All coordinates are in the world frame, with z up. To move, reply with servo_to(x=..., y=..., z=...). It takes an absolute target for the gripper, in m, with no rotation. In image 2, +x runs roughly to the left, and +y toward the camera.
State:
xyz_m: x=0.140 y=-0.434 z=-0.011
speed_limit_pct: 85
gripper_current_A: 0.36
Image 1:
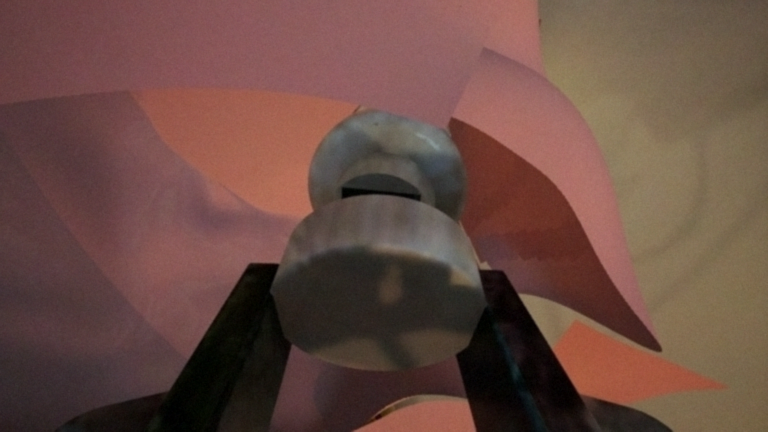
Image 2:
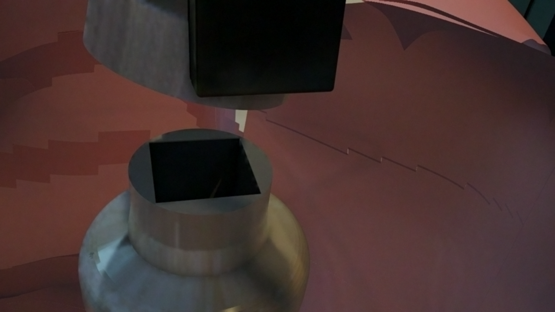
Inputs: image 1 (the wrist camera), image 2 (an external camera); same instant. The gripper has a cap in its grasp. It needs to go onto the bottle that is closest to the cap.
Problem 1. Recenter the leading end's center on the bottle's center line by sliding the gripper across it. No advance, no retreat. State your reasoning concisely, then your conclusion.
Now at x=0.140 y=-0.434 z=-0.011
Move by x=-0.003 y=0.001 z=0.000
x: 0.140 - 0.003 = 0.137
y: -0.434 + 0.001 = -0.433
z: -0.011 + 0.000 = -0.011
Answer: servo_to(x=0.137, y=-0.433, z=-0.011)
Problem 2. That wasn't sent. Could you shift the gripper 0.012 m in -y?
servo_to(x=0.140, y=-0.446, z=-0.011)
